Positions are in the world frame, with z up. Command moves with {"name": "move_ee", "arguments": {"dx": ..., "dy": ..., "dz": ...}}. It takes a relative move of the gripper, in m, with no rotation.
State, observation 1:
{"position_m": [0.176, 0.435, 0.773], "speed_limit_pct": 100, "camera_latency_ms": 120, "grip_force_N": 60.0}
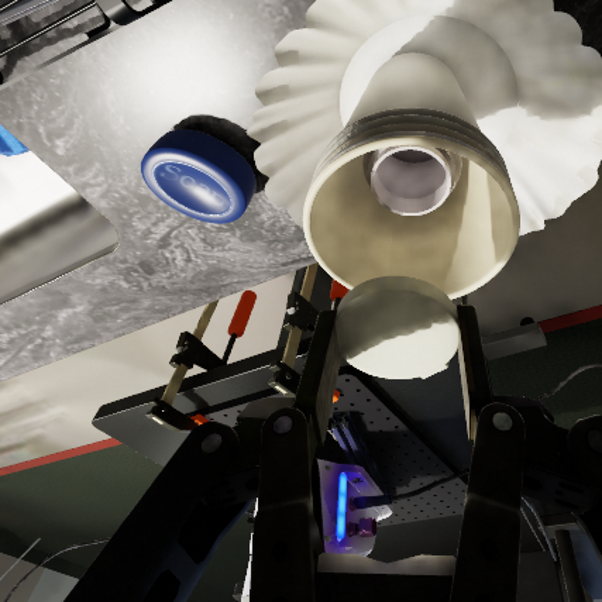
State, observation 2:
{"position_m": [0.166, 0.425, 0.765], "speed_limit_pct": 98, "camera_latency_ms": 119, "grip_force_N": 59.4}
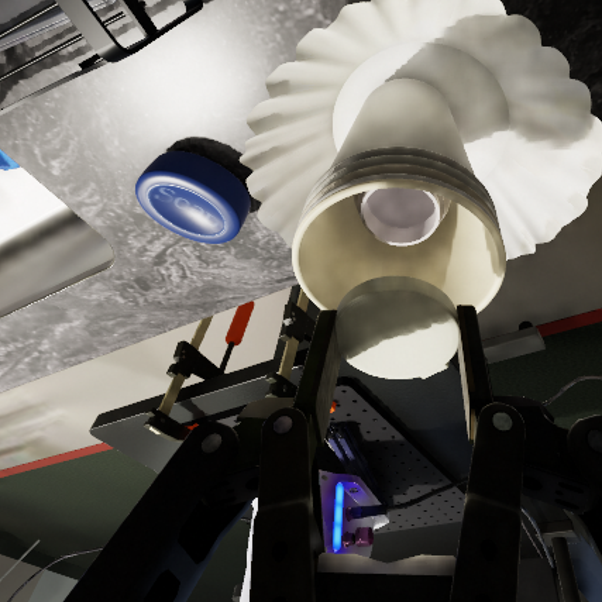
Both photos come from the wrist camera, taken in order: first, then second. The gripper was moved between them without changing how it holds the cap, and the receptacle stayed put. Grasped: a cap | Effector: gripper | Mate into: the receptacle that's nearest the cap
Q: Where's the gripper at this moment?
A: [0.166, 0.425, 0.765]
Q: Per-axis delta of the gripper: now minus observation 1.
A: [-0.010, -0.010, -0.008]
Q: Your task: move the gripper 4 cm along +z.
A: {"name": "move_ee", "arguments": {"dx": 0.000, "dy": 0.000, "dz": 0.040}}
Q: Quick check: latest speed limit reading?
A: 98%
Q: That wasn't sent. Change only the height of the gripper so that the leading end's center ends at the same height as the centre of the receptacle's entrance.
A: {"name": "move_ee", "arguments": {"dx": 0.000, "dy": 0.000, "dz": -0.026}}
